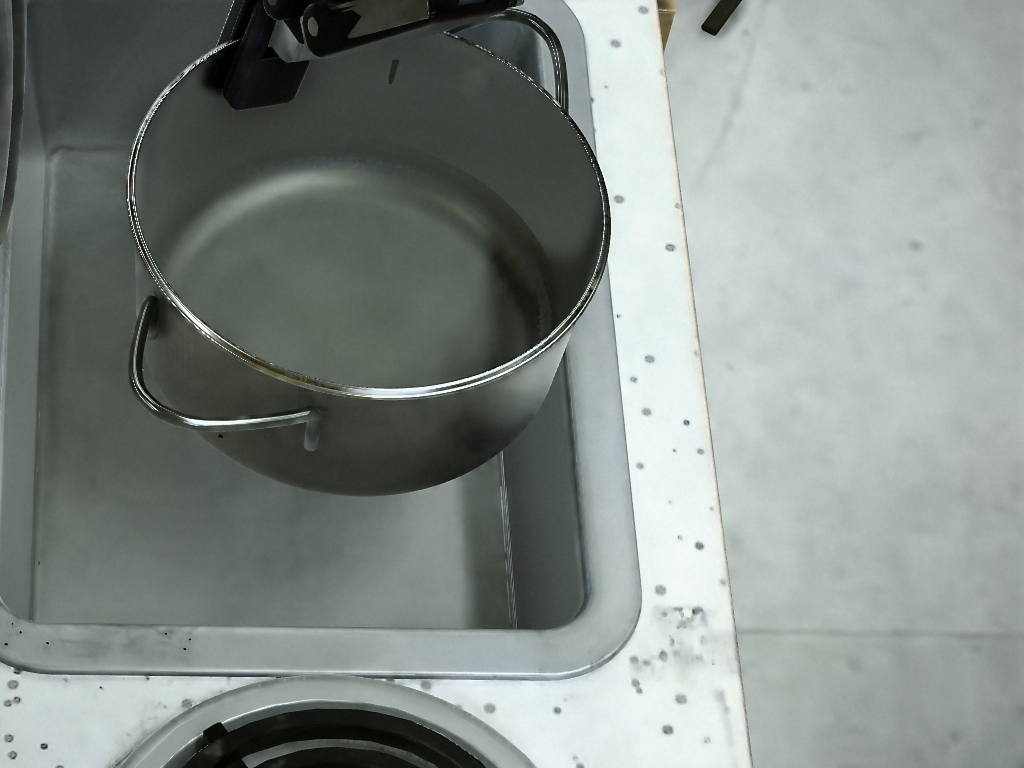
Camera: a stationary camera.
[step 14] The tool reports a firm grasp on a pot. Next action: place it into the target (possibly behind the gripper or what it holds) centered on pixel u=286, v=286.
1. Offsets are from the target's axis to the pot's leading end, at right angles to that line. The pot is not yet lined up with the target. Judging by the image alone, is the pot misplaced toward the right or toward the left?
Toward the right
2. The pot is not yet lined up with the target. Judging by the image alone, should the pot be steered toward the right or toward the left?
Toward the left
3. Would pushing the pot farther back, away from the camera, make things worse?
No
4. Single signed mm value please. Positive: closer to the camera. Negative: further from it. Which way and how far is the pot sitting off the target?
20
